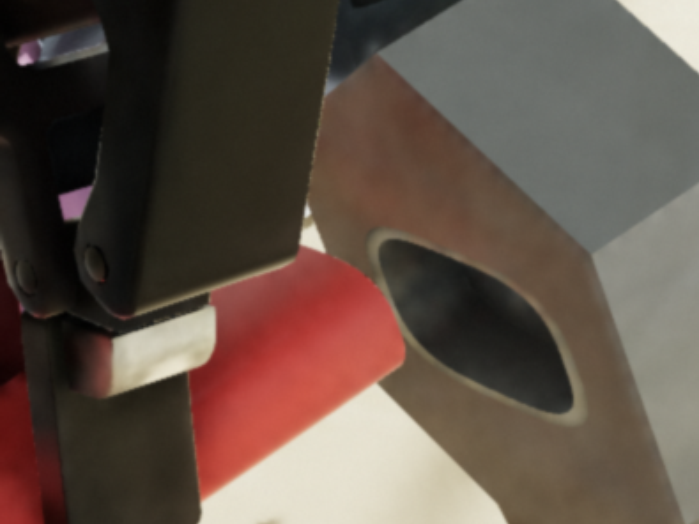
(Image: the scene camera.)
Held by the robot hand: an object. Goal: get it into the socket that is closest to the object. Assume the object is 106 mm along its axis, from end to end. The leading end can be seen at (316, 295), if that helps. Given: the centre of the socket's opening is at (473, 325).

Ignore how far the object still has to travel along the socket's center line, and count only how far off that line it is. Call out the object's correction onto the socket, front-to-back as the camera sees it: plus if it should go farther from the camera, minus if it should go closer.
+4.9 mm

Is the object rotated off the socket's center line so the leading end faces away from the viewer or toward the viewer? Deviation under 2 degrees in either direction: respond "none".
away

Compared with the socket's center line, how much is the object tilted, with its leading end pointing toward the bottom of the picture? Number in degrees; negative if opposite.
-2
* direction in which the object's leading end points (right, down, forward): [0.71, -0.51, 0.48]
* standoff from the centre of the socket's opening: 20.7 mm
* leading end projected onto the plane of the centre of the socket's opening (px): (423, 225)
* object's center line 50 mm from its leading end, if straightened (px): (43, 471)
